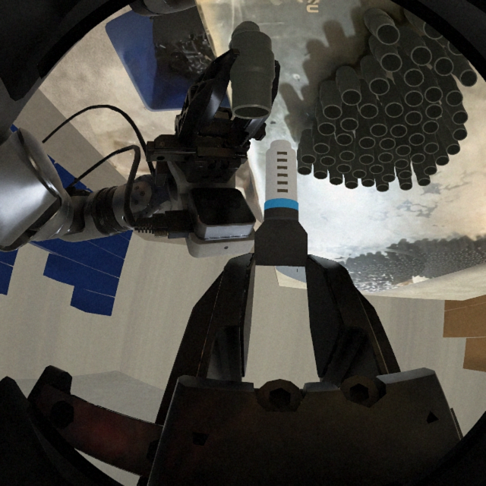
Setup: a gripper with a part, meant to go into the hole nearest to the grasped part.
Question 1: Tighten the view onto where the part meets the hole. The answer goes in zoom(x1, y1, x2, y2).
zoom(140, 50, 370, 280)
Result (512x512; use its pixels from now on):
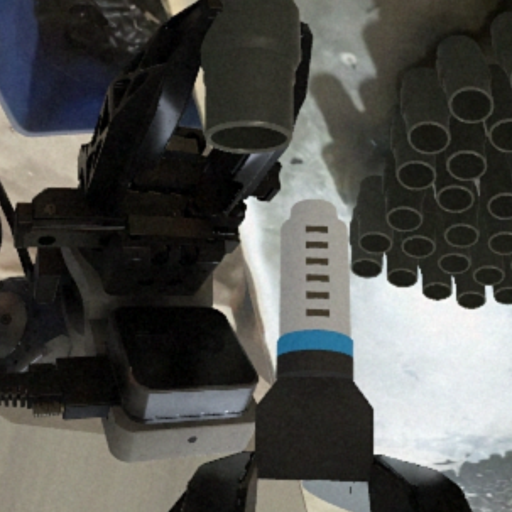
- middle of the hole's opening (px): (248, 140)
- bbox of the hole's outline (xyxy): [210, 126, 287, 152]
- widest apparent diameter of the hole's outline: 78 px
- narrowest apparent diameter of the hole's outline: 26 px
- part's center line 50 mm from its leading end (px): (314, 439)
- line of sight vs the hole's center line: 70°
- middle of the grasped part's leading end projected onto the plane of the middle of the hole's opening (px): (312, 129)
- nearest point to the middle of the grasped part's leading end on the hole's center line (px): (248, 217)
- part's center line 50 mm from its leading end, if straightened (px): (310, 435)
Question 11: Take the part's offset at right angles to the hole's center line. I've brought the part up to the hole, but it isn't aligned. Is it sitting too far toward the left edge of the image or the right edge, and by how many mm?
The right edge, 14.7 mm
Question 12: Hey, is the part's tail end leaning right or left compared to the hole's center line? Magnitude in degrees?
0°
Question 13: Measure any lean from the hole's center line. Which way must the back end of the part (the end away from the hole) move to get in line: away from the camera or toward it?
Away from the camera
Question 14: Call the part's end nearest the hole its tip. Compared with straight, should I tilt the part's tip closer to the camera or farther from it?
Closer to the camera.
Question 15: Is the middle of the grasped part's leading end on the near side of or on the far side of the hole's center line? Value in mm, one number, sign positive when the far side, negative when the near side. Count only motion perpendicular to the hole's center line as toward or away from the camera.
-7.8
